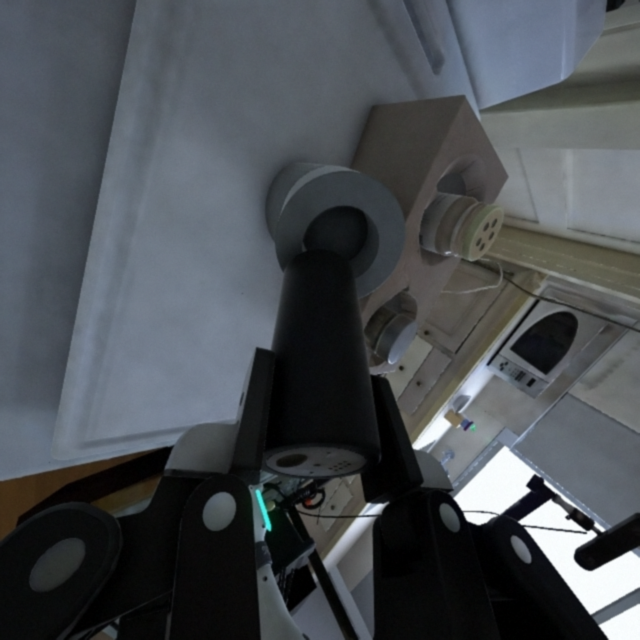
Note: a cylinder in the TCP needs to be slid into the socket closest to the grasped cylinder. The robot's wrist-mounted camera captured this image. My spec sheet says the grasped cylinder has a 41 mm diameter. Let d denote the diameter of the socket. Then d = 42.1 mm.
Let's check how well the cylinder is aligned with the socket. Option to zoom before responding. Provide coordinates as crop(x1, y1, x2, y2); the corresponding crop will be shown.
crop(170, 70, 550, 450)
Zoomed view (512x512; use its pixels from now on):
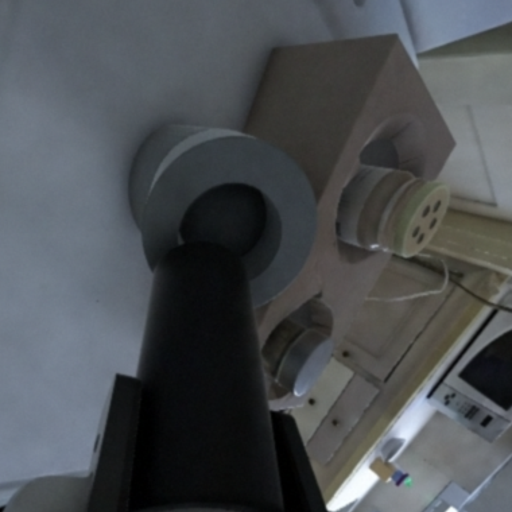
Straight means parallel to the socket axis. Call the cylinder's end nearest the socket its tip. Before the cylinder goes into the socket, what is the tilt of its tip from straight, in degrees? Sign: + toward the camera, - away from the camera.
+7.1°
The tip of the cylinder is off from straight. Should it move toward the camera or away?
away
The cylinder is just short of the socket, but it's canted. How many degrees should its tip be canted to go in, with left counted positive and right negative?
+5.4°
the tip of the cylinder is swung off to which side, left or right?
right
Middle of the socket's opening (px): (230, 239)
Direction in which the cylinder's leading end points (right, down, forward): [-0.01, -0.69, 0.72]
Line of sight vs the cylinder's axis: 34.7 degrees
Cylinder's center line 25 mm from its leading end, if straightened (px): (205, 316)
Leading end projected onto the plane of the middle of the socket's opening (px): (200, 280)
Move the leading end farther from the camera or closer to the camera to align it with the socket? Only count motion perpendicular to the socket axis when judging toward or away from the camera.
Closer
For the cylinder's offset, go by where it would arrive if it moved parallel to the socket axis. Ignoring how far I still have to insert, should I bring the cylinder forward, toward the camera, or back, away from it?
I should bring it forward.
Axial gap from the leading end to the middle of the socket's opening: 4.6 mm
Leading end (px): (200, 285)
